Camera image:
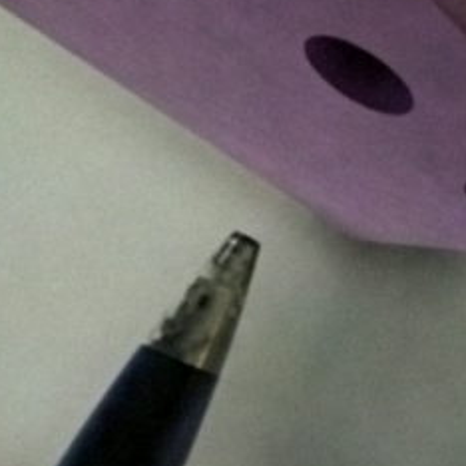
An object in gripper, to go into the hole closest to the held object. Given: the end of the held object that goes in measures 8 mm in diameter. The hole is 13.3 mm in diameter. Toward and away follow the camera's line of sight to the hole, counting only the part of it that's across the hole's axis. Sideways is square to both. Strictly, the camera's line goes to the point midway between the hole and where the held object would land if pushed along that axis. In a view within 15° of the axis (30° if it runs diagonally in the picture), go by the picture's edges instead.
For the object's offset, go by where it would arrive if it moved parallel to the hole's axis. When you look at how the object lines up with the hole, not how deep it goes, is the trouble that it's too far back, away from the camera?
Yes

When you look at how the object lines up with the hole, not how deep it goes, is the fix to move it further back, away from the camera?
No

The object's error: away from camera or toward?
Away from the camera.

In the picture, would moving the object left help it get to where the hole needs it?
No

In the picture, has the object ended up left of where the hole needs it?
Yes
